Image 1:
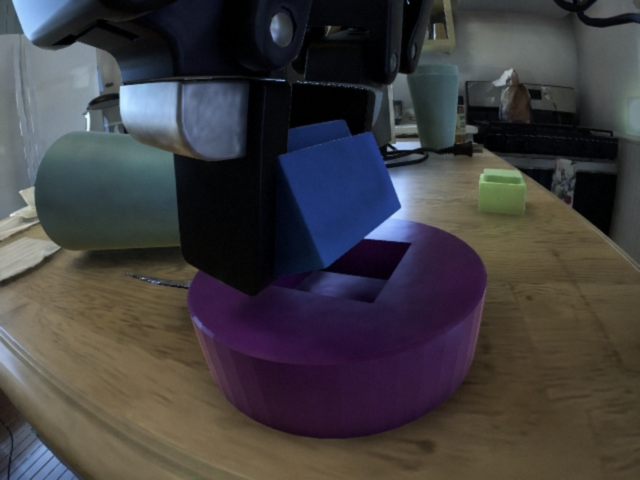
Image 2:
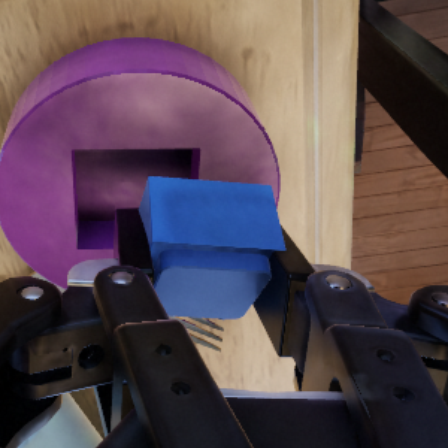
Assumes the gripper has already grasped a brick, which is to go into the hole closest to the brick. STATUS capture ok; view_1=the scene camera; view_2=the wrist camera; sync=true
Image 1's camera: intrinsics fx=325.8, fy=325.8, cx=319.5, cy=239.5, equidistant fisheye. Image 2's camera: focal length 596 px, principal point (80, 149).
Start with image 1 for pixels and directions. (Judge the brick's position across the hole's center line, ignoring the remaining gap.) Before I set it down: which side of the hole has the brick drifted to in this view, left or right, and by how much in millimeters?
Left, 4.9 millimeters

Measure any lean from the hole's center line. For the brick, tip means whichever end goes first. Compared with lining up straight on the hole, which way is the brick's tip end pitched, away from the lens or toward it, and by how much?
Toward the lens, 10°

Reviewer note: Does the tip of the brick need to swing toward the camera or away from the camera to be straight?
The tip needs to swing 10° away from the camera.

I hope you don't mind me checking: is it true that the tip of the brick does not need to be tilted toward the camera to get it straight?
Yes

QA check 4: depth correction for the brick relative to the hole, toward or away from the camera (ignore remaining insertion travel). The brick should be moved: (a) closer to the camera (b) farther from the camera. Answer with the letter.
b

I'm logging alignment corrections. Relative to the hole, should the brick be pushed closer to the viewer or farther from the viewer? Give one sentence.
It should be pushed farther from the viewer.

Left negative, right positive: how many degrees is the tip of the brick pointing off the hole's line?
17°
